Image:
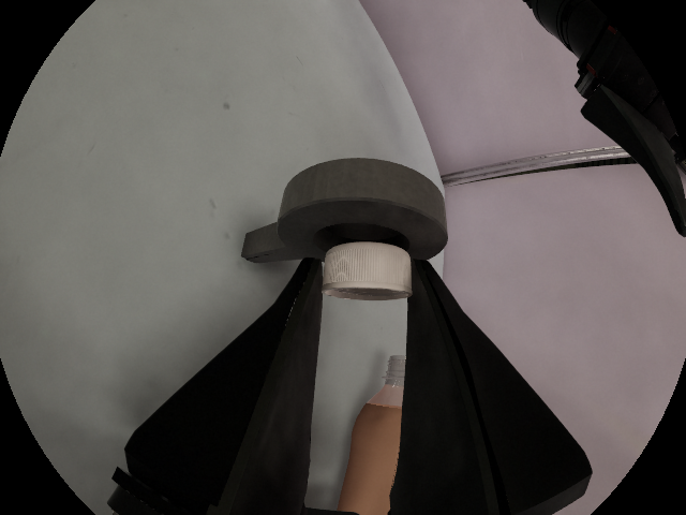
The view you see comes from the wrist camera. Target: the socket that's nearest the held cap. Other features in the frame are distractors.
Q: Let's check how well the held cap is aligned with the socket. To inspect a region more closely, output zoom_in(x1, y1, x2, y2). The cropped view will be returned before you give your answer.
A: zoom_in(300, 180, 480, 360)
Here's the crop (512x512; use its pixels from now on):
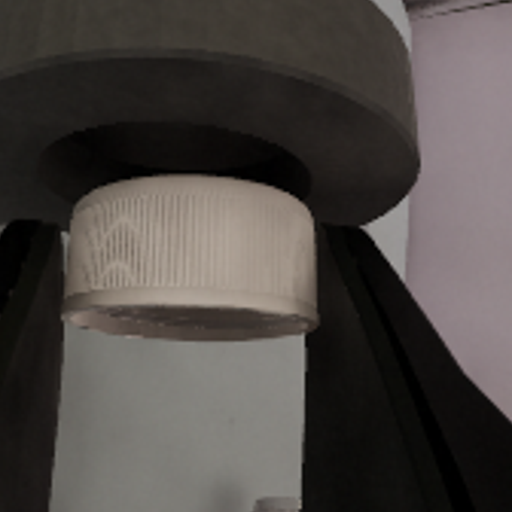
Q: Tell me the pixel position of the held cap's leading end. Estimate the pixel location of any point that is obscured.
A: [192, 212]
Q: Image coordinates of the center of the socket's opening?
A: [173, 183]
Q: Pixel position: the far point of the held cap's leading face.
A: [189, 242]
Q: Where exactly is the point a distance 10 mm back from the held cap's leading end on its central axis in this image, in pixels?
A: [190, 293]
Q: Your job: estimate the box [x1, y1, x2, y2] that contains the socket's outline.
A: [37, 121, 312, 226]
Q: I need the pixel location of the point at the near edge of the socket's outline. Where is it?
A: [175, 121]
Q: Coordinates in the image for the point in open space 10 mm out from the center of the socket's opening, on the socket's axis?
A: [168, 266]
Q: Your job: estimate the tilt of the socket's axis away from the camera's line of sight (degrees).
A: 69 deg
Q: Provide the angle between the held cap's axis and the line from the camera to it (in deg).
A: 73 deg
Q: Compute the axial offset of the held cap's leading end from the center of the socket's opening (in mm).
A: 1.9 mm
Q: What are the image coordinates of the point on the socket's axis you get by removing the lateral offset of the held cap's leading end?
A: [172, 198]
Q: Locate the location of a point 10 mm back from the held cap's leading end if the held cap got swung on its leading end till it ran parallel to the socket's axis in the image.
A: [187, 292]
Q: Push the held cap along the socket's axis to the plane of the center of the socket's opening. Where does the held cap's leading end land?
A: [193, 197]
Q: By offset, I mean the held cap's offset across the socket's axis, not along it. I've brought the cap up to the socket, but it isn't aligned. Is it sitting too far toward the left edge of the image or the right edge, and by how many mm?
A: The right edge, 2.5 mm
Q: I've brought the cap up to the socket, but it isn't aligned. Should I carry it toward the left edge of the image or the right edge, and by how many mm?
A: The left edge, 2.5 mm
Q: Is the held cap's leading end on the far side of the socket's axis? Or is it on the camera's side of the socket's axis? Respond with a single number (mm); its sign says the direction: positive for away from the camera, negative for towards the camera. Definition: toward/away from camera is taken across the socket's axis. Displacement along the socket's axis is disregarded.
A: 4.4
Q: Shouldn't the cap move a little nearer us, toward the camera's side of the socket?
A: Yes
